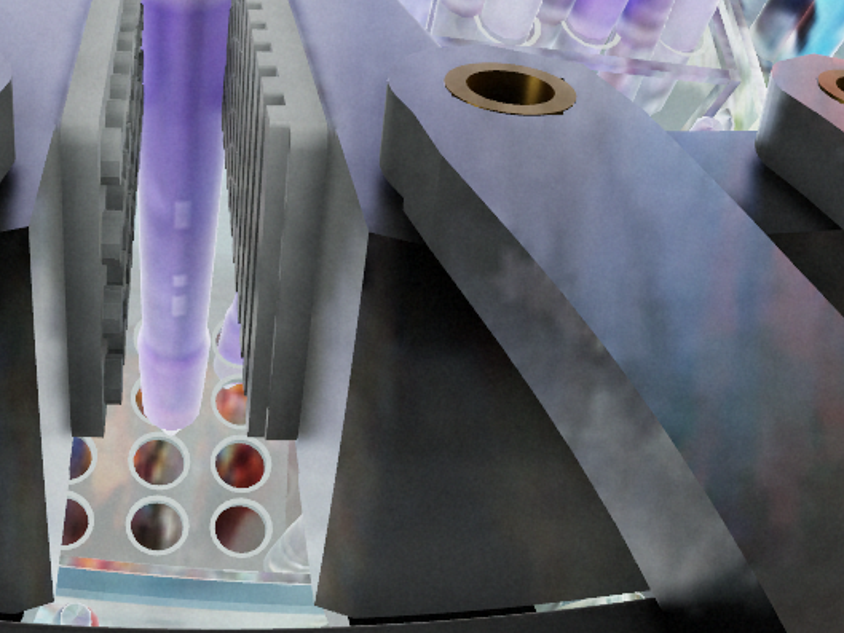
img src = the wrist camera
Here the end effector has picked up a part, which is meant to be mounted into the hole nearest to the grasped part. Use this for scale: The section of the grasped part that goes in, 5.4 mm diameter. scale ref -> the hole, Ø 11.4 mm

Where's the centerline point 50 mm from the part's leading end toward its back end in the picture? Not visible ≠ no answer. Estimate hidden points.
(174, 323)
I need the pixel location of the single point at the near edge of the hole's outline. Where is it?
(152, 484)
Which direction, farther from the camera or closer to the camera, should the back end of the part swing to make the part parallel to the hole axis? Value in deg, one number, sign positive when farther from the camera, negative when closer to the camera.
-1
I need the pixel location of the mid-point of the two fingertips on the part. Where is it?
(184, 13)
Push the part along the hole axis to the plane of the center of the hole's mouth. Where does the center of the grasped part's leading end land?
(159, 474)
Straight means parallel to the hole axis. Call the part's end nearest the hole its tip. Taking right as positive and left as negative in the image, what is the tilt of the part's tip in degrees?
4°
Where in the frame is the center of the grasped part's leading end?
(170, 432)
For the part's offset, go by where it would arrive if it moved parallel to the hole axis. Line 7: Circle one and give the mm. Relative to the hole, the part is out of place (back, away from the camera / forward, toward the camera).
Forward, toward the camera, 3.1 mm
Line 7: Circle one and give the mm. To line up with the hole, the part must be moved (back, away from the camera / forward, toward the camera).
Back, away from the camera, 3.1 mm
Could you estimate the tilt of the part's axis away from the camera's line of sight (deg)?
19 degrees
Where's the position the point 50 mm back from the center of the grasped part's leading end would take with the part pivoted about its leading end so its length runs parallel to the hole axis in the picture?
(196, 336)
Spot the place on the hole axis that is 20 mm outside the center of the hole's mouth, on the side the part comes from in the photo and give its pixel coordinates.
(165, 435)
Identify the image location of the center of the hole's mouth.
(159, 460)
